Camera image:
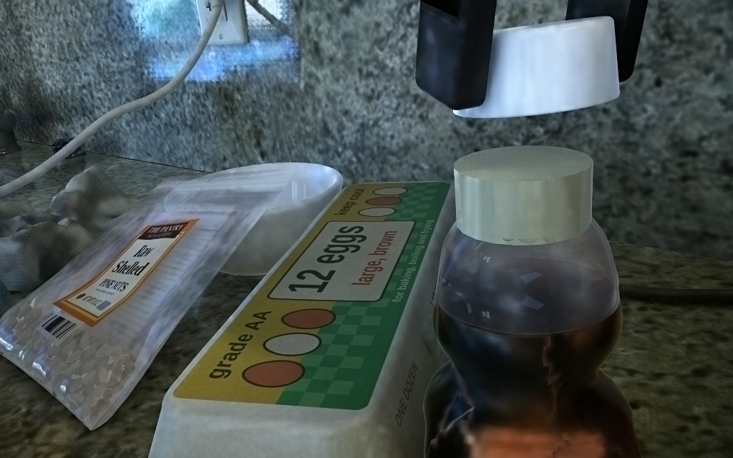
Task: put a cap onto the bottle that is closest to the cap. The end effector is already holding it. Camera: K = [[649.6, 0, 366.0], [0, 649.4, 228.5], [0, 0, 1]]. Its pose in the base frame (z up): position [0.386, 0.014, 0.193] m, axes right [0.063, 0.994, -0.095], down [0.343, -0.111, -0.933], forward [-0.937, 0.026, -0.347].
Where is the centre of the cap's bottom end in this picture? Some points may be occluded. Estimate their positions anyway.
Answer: (533, 103)

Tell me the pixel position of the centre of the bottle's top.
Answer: (521, 161)

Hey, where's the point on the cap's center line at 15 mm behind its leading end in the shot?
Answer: (530, 43)

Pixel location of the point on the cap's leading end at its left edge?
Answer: (453, 112)

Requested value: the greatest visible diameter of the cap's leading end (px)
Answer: 167 px

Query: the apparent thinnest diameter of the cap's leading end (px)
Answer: 22 px

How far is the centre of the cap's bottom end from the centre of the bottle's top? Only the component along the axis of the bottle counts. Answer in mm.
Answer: 15 mm

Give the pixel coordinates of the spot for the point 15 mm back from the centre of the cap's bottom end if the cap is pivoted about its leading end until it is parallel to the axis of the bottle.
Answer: (533, 43)

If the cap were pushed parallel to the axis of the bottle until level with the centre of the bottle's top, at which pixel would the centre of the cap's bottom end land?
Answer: (534, 159)

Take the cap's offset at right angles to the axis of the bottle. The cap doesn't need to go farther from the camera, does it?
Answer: No, it doesn't.

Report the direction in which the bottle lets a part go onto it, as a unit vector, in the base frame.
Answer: [0.00, 0.00, -1.00]

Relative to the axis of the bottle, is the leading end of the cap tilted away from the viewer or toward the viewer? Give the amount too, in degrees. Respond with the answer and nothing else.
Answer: toward, 3°

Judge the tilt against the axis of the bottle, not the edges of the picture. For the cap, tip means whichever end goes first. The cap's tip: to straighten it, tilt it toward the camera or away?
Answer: Away, by 3°.

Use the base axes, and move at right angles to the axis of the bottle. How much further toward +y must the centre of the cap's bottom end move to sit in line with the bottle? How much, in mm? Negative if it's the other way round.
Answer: -4

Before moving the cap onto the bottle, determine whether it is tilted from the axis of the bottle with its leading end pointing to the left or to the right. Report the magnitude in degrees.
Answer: right, 3°

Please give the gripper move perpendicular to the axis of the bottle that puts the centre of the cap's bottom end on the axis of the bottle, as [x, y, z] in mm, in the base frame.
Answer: [1.4, -3.9, 0.0]

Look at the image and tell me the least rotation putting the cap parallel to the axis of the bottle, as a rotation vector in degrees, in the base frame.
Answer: [-2, 4, 0]

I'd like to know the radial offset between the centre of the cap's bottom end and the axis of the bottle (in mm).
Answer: 4 mm
